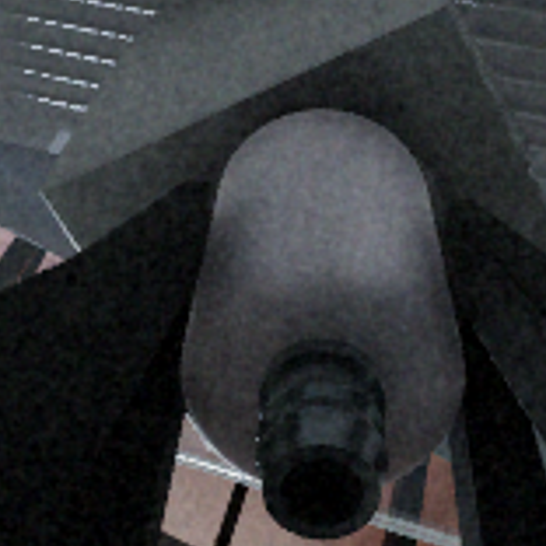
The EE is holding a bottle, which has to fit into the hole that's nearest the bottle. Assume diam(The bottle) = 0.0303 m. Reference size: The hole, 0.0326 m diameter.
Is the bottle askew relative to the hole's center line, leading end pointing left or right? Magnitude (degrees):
0.5° right
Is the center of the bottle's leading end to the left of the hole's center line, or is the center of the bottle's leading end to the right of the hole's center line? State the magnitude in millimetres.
1.6 mm left
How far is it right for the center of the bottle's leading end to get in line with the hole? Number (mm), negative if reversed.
1.6
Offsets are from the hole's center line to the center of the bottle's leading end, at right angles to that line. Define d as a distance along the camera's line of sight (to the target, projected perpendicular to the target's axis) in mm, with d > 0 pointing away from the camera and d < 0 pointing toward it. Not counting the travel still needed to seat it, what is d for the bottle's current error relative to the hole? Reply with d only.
-4.4
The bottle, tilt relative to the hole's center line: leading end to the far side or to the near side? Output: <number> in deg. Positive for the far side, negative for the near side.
0.6
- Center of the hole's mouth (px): [334, 222]
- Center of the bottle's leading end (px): [322, 200]
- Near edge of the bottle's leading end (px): [320, 105]
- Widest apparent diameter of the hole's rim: 218 px
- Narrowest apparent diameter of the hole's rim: 191 px
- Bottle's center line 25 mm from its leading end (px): [322, 311]
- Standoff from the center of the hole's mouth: 1.2 mm
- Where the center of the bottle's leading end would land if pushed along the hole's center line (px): [322, 196]
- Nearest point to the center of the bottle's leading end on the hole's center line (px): [334, 226]
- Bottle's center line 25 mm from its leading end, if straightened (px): [324, 312]
